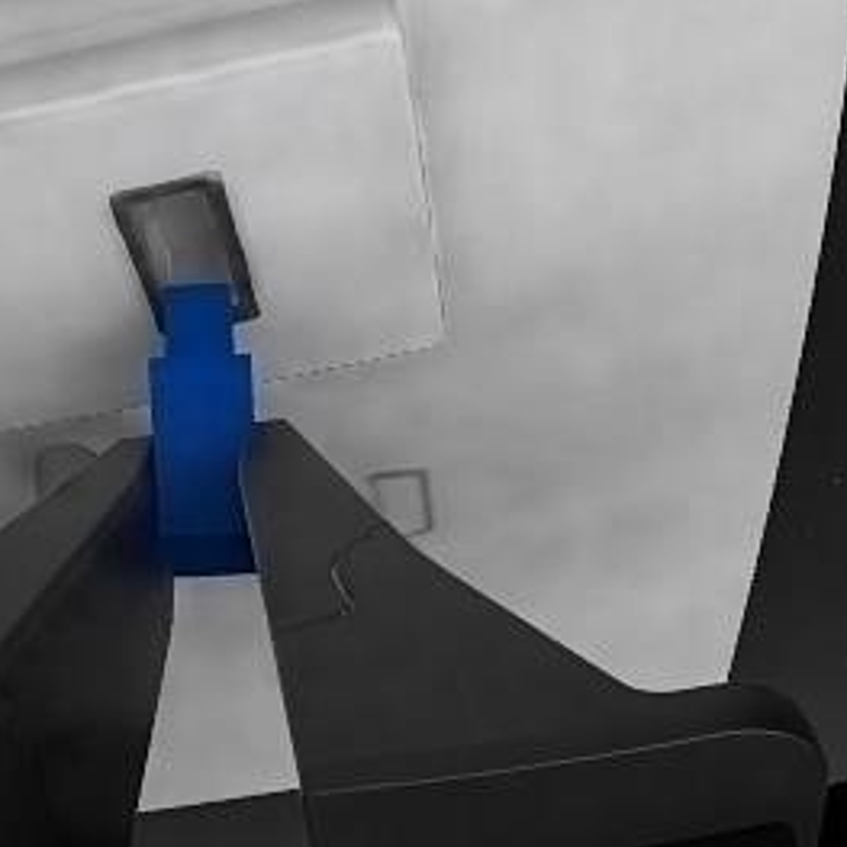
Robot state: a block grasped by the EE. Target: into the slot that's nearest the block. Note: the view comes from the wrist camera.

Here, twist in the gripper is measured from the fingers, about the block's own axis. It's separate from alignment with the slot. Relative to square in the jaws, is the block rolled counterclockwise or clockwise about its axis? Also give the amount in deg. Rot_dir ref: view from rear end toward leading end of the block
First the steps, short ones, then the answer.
Across its leading end, its midline runs from (167,336) to (231,333)
Square in the fingers, that would run from (167,338) to (230,330)
So it's rolled about 8° clockwise
So: 8° clockwise
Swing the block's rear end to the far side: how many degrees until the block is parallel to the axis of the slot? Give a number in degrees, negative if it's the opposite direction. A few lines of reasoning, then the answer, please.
Leading end at (199,334)
20 mm back along its center line: (207,500)
If it were straight, that would be at (217,493)
The difference has a component of 6.5 px to the far side
At about 5.2 px/mm, that's 6.5 / 5.2 = 1.2 mm
Its rear end leans asin(1.2 / 20) = 3° that way, so its leading end points to the near side
So: -3
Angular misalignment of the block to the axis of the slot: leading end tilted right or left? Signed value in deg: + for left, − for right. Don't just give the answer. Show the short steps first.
Leading end at (199,334)
20 mm back along its center line: (207,500)
If it were straight, that would be at (217,493)
The difference has a component of 11.1 px left
At about 10.17 px/mm, that's 11.1 / 10.17 = 1.1 mm
Its rear end leans asin(1.1 / 20) = 3° that way, so its leading end points right
So: -3
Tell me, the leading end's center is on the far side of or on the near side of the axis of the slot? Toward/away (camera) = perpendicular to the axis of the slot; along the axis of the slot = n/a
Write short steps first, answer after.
Leading end at (199,334), slot at (188,260)
Gap along the axis ≈ 2.4 mm
Pushed straight in, it lands at (197,317)
Its miss has a component of 57.9 px to the far side
Scale that way ≈ 6.01 px/mm
Offset = 57.9 / 6.01 = 9.6 mm
So: Far side
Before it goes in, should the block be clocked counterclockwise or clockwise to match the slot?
counterclockwise
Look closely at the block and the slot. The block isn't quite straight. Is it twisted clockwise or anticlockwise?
clockwise
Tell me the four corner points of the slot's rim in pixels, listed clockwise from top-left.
(130,206), (205,190), (242,309), (173,323)
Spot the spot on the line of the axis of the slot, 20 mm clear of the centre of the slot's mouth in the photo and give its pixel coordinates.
(206,420)
